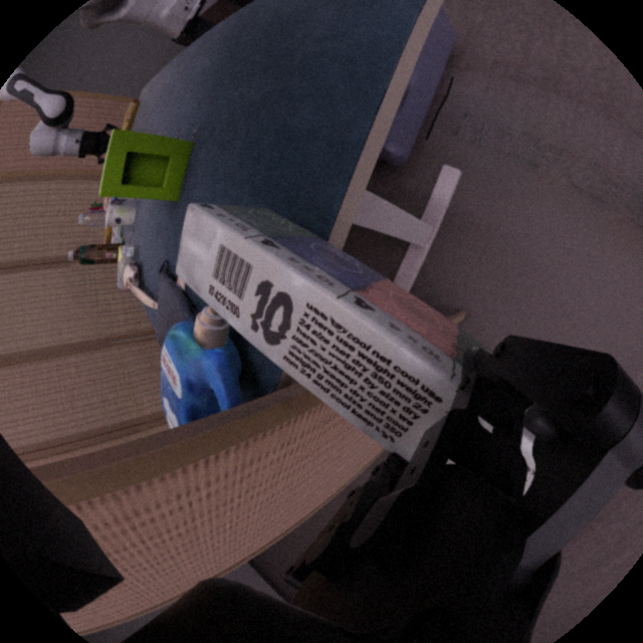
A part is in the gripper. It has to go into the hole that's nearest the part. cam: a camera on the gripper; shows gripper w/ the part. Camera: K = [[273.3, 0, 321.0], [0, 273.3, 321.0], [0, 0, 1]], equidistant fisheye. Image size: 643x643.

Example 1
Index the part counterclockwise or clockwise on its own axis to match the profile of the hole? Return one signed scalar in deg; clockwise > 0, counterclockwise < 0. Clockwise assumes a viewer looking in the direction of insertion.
1
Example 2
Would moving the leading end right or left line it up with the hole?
right
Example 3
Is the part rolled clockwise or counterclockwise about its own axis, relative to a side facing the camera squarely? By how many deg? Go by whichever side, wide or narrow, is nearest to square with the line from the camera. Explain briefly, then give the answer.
Across its leading end, its midline runs from [212, 265] to [231, 204]
Square to the camera, that would run from [202, 264] to [240, 208]
So it's rolled about 26° counterclockwise
Answer: 26° counterclockwise
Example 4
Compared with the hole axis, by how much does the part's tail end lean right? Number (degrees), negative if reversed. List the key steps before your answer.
Leading end at [221, 236]
50 mm back along its center line: [269, 268]
If it were straight, that would be at [258, 262]
The difference has a component of 11.7 px right
At about 1.52 px/mm, that's 11.7 / 1.52 = 7.7 mm
Its tail end leans asin(7.7 / 50) = 9° that way, so its leading end points left
Answer: 9
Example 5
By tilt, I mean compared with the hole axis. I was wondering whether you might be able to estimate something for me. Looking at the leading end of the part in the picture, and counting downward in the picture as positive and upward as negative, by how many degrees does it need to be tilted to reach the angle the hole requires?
+11°
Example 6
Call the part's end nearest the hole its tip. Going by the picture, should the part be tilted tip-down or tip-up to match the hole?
tip-down
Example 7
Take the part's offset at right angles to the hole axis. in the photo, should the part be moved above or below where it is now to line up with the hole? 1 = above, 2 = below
1
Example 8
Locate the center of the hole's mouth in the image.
[146, 170]
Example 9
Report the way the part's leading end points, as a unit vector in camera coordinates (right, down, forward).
[-0.78, -0.56, 0.27]
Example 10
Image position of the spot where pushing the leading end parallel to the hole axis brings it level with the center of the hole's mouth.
[145, 183]
